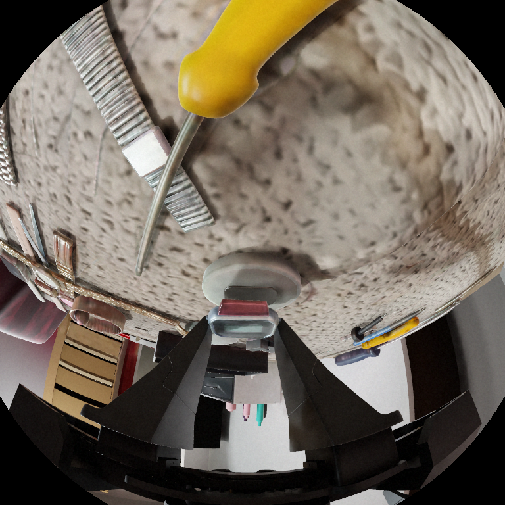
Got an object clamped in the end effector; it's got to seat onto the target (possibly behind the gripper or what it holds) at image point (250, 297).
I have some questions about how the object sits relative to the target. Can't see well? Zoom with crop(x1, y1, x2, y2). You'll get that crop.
crop(170, 250, 290, 370)
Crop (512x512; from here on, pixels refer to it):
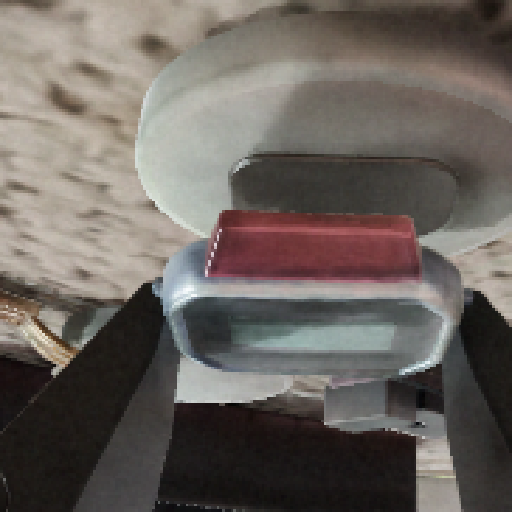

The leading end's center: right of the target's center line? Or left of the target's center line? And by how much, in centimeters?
Left, 0.35 cm

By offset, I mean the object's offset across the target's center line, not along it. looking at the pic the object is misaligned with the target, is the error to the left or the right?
to the left

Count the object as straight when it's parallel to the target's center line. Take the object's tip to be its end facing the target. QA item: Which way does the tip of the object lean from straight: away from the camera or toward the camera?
The tip leans 4° away from the camera.

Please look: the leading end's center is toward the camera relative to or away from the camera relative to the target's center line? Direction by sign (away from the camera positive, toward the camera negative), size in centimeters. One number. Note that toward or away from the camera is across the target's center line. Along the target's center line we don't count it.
-0.07

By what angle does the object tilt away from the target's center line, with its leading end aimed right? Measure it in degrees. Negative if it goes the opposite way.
0

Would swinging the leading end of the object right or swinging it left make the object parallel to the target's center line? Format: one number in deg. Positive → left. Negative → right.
0

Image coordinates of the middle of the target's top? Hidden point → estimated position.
(343, 203)

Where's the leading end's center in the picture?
(313, 286)

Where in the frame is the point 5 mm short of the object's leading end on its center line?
(312, 322)

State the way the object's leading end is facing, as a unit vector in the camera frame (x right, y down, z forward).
[0.00, -0.72, 0.69]

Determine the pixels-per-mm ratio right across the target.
7.6

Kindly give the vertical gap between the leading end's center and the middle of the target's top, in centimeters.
1.23 cm

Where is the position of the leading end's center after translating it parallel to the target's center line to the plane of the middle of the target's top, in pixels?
(316, 200)

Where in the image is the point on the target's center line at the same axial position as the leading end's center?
(341, 289)

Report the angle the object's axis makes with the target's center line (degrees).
4°
